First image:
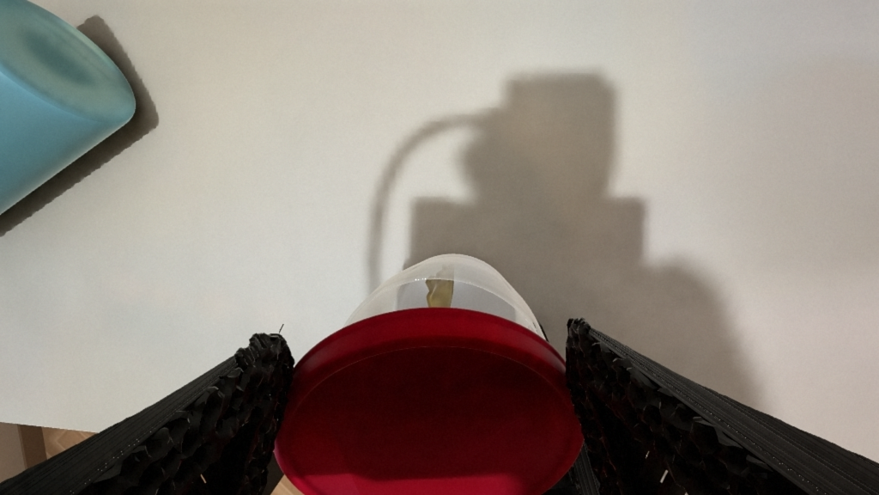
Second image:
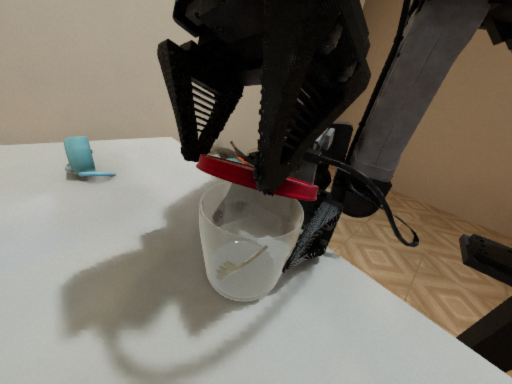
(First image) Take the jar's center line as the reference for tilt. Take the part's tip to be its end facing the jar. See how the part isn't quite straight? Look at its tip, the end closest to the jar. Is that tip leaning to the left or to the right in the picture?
Left
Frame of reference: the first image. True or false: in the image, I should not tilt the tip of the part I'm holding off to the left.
True
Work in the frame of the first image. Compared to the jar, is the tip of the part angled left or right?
Left.
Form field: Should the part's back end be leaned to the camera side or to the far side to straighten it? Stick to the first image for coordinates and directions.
The back end should be leaned 17.8° to the camera side.
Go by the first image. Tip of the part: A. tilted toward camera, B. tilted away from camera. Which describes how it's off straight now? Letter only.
A
